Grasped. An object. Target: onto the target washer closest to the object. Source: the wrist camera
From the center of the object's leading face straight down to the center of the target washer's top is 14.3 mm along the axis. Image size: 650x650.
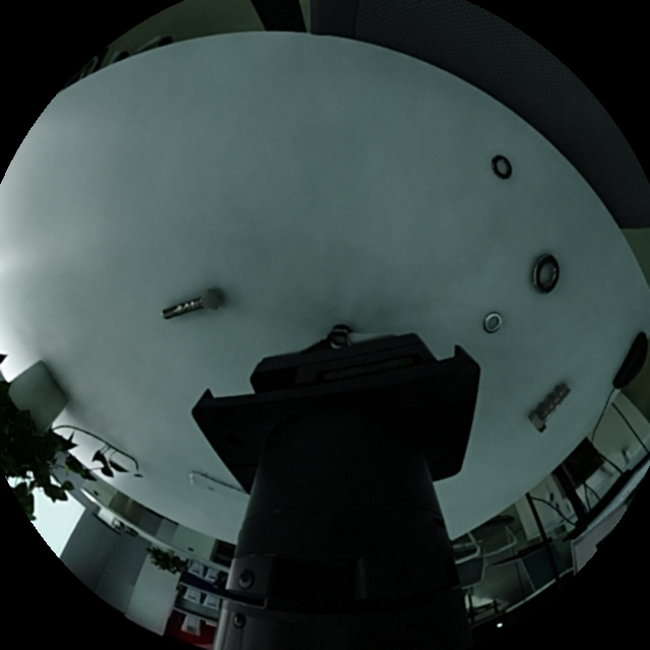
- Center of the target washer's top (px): (341, 336)
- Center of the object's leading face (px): (338, 341)
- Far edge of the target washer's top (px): (341, 347)
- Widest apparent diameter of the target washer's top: 25 px
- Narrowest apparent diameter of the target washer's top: 22 px
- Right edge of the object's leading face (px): (351, 341)
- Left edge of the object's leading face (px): (324, 341)
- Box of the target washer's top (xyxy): [328, 324, 354, 347]
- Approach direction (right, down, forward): [0.07, -0.42, 0.90]
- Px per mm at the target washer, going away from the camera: 1.1
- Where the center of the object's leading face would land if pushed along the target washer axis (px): (338, 332)

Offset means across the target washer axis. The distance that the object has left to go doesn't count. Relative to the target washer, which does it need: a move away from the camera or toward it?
away
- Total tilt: 3°
